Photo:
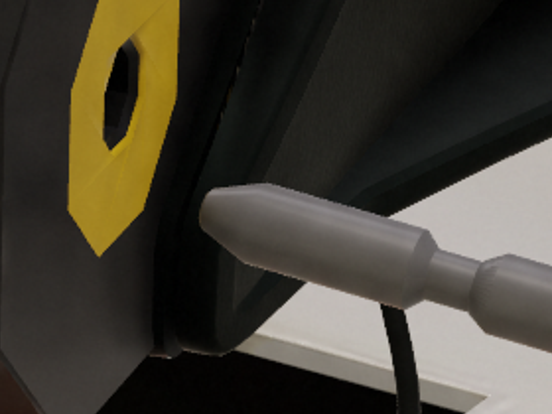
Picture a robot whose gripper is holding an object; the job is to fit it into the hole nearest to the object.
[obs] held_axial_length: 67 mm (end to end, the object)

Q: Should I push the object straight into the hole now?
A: No. Tilt the object's back end 6 deg up in the image and 3 deg towards the camera, pivoting on its leading end. Shift the object 7.0 mm up in the image and 0.6 mm away from the camera. Then slide it straight in.
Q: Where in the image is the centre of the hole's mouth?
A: x=123, y=94
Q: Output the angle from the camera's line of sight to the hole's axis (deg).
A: 72
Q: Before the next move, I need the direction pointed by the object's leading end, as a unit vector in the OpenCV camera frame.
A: [-0.94, -0.27, 0.21]
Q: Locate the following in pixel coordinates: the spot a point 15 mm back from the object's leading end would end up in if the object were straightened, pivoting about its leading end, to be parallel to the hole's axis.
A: x=402, y=243
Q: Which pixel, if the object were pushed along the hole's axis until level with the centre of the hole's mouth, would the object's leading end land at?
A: x=104, y=190
